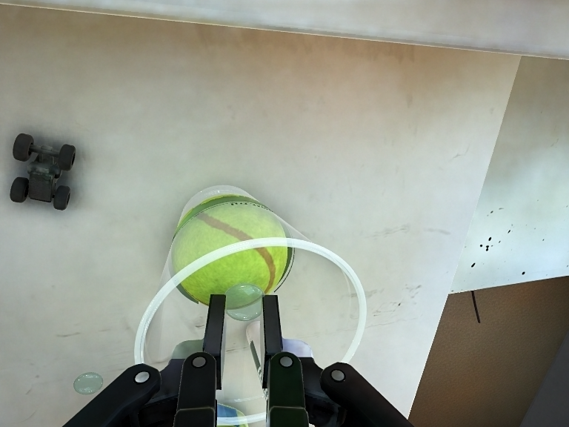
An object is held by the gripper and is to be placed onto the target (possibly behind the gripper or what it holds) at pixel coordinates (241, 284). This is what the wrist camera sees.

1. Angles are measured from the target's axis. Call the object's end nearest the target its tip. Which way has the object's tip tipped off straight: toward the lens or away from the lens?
Away from the lens, by 4°.

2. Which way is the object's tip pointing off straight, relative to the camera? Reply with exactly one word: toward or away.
away

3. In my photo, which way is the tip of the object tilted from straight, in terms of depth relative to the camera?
Away from the camera

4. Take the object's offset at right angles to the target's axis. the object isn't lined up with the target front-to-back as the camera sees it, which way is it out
back, away from the camera

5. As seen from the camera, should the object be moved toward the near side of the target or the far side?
near

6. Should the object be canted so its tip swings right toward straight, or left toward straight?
Left

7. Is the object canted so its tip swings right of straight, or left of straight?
Right

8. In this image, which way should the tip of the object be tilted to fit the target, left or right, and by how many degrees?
Left, 12 degrees
